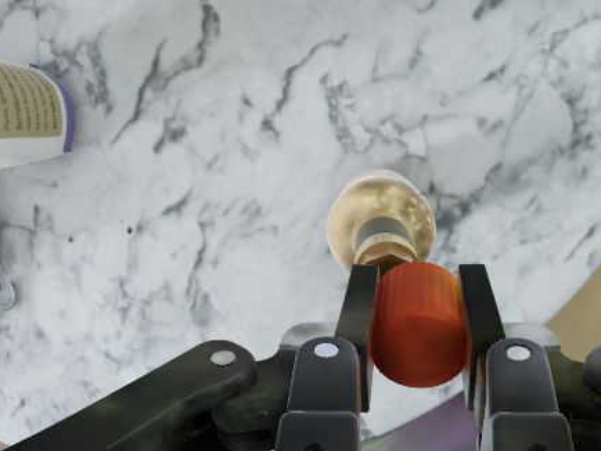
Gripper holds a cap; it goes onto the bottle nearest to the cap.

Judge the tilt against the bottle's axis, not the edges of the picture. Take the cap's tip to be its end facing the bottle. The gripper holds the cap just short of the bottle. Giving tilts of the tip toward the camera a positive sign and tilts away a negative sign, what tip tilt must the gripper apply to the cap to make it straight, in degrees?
-13°

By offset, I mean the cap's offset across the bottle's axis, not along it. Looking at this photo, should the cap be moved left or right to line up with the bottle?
It should be moved left.

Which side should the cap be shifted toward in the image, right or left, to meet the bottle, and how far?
Left, 7 mm

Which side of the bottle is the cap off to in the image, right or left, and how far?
Right, 7 mm

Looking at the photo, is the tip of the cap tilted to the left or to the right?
To the right.
